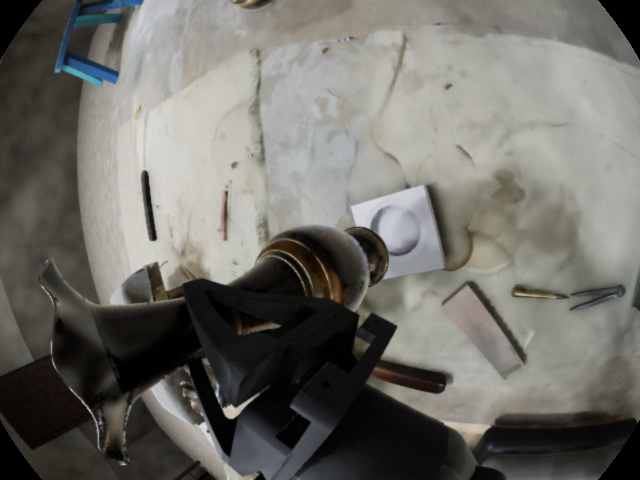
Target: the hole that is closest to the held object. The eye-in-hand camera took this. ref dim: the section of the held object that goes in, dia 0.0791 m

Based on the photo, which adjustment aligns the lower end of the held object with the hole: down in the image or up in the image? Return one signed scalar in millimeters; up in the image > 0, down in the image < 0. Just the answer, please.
18.6

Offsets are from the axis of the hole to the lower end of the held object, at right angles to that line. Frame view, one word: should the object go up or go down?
up

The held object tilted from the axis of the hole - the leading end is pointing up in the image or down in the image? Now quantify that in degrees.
down, 5°

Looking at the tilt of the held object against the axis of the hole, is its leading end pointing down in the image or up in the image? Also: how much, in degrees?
down, 5°

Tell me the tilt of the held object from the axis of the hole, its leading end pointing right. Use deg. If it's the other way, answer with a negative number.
4

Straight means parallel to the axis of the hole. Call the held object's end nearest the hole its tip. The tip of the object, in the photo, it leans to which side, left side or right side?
right

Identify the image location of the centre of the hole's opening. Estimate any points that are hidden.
(394, 230)

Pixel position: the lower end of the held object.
(360, 257)

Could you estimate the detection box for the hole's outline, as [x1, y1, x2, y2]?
[370, 204, 420, 256]

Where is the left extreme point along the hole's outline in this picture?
(370, 228)

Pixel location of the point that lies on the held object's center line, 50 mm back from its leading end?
(341, 265)

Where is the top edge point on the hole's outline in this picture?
(396, 204)

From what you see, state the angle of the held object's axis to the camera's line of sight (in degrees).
26°

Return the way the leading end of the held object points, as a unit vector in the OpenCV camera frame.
[0.54, -0.12, 0.83]

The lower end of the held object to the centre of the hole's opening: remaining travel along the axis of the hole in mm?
Unclear from this far: roughly 65 to 107 mm. A closer look would settle it.

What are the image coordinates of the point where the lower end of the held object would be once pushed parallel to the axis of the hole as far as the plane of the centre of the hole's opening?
(380, 240)
